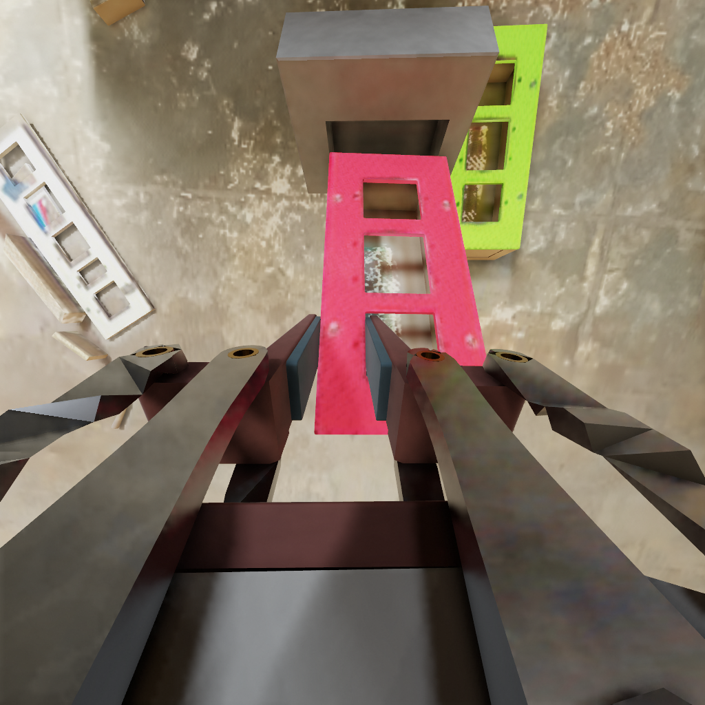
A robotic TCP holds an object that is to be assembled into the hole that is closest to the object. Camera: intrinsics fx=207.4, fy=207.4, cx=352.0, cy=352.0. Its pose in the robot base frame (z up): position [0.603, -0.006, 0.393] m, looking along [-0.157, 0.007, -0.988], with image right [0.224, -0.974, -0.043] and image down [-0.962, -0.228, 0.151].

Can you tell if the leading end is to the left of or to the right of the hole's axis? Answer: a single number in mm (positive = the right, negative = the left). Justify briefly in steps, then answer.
Leading end at (383, 184), hole at (383, 156)
Gap along the axis ≈ 17.7 mm
Pushed straight in, it lands at (383, 167)
Its miss has a component of 0.3 px to the right
Scale that way ≈ 1.3 px/mm
Offset = 0.3 / 1.3 = 0.2 mm
Final answer: 0.2
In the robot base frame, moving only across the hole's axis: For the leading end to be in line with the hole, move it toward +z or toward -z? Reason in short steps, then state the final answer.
Move to the right ≈ -0.2 mm, along [0.24, -0.96, 0.10]
Move away from the viewer ≈ -8.3 mm, along [-0.37, -0.19, -0.91]
z: -0.2 × 0.1 + -8.3 × -0.91 = 7.5 mm
Final answer: +z
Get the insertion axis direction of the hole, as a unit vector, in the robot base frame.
[0.90, 0.18, -0.40]
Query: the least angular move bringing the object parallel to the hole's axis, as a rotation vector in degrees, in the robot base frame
[0, -3, -2]
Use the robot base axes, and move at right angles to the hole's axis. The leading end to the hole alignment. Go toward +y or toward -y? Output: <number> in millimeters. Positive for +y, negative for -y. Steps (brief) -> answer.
Move to the right ≈ -0.2 mm, along [0.24, -0.96, 0.10]
Move away from the viewer ≈ -8.3 mm, along [-0.37, -0.19, -0.91]
y: -0.2 × -0.96 + -8.3 × -0.19 = 1.8 mm
Final answer: 1.8
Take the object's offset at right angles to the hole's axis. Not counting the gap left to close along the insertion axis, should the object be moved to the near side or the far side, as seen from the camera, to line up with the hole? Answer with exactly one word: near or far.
near
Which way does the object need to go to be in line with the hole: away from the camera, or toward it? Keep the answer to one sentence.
It needs to go toward the camera.
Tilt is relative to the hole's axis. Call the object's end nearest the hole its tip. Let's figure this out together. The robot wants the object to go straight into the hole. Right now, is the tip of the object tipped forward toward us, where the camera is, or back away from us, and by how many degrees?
Back away from us, 2 degrees.
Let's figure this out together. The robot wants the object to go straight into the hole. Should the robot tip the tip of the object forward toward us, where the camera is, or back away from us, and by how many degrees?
Forward toward us, 2 degrees.
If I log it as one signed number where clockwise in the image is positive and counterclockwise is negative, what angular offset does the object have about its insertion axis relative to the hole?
3°
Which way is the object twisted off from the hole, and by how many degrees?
Clockwise, 3°
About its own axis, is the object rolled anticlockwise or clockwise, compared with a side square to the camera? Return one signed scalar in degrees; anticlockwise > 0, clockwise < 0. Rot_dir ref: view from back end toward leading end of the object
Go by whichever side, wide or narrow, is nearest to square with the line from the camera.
-13
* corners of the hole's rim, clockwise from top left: (325, 121), (449, 119), (429, 183), (332, 183)
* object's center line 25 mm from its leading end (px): (385, 208)
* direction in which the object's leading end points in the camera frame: [0.00, -0.95, 0.30]
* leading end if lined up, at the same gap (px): (383, 173)
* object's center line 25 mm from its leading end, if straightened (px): (383, 209)
